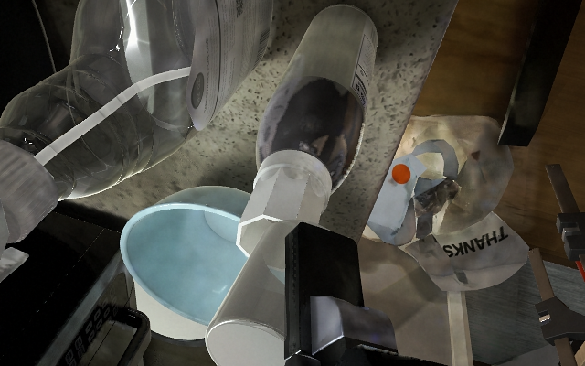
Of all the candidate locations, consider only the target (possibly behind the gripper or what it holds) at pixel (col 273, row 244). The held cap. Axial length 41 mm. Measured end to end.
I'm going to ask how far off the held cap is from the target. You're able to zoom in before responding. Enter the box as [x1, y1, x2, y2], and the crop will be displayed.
[180, 106, 440, 366]
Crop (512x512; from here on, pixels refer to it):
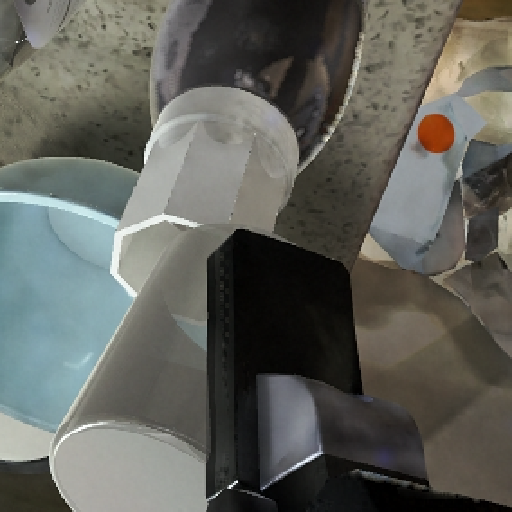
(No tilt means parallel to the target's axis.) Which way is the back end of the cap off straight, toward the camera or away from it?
Toward the camera, by 3°.
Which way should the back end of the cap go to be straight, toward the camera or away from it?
Away from the camera, by 3°.
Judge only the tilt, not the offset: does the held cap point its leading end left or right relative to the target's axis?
Right
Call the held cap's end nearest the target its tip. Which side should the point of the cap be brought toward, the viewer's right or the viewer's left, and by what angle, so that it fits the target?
The viewer's left, 9°
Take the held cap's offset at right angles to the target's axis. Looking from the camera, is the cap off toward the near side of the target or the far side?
Near side
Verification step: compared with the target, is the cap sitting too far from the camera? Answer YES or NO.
NO
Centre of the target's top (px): (184, 273)
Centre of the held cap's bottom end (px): (249, 305)
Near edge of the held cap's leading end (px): (274, 233)
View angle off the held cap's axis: 47°
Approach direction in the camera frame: [0.21, -0.62, 0.75]
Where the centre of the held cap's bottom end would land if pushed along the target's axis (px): (256, 274)
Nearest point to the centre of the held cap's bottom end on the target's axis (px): (174, 303)
